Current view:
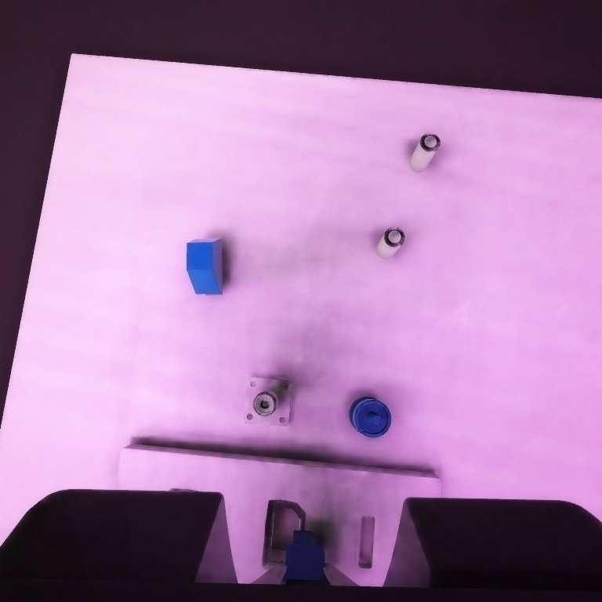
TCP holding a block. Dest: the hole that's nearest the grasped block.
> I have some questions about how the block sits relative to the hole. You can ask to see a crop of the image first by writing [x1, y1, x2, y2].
[210, 432, 380, 602]
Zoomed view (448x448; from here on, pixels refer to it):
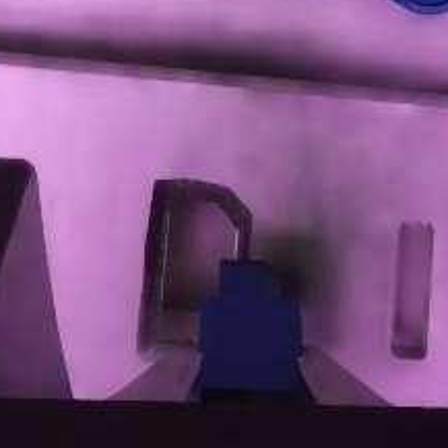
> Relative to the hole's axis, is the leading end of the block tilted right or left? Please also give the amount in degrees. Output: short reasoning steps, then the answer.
Leading end at (248, 319)
10 mm back along its center line: (248, 373)
If it were straight, that would be at (249, 351)
The difference has a component of 0.2 px left
At about 8.21 px/mm, that's 0.2 / 8.21 = 0.0 mm
Its rear end leans asin(0.0 / 10) = 0° that way
Final answer: 0 deg
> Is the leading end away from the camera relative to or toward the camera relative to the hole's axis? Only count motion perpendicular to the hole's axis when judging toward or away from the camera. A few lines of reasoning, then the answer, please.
Leading end at (248, 319), hole at (198, 272)
Gap along the axis ≈ 3.9 mm
Pushed straight in, it lands at (248, 308)
Its miss has a component of 33.4 px away from the camera
Scale that way ≈ 8.01 px/mm
Offset = 33.4 / 8.01 = 4.2 mm
Final answer: Away
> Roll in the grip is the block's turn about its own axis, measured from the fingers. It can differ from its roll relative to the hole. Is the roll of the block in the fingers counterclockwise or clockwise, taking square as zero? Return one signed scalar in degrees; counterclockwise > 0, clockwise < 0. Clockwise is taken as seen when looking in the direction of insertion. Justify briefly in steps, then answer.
Across its leading end, its midline runs from (218, 318) to (278, 320)
Square in the fingers, that would run from (218, 319) to (278, 320)
So it's rolled about 1° clockwise
Final answer: -1
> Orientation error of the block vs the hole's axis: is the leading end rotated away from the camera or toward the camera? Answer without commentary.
Toward
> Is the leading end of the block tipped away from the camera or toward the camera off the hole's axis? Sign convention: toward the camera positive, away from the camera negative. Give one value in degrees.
15
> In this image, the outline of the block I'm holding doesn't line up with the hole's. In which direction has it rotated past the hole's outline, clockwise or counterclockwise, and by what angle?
Counterclockwise, 4°.
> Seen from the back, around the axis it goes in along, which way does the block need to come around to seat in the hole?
Clockwise
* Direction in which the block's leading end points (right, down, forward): [0.01, -0.10, 0.99]
